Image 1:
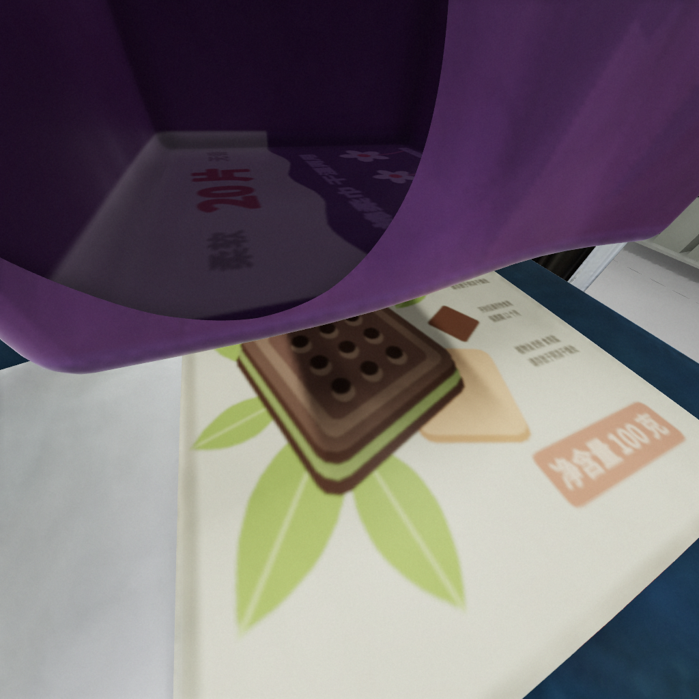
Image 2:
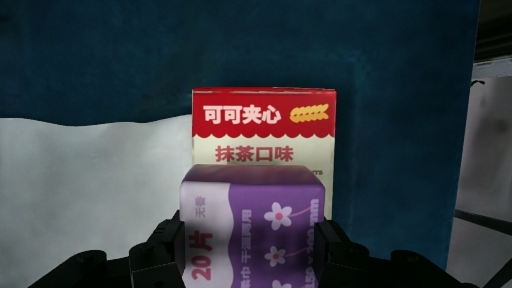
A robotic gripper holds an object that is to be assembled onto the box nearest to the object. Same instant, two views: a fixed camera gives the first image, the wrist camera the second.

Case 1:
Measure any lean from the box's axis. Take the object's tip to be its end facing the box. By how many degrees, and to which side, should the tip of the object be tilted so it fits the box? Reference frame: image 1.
2° to the left

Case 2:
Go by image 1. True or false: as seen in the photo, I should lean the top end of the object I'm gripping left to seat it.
False

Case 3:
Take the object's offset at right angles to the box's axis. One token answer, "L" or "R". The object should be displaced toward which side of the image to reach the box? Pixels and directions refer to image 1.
R

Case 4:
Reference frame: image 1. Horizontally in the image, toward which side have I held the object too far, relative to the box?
The left.

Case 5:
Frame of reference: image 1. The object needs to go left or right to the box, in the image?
Right

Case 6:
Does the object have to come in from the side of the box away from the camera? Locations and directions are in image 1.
No

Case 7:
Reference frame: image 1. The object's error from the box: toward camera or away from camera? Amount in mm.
Toward camera, 11.4 mm.

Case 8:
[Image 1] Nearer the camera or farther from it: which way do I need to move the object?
Farther from it.
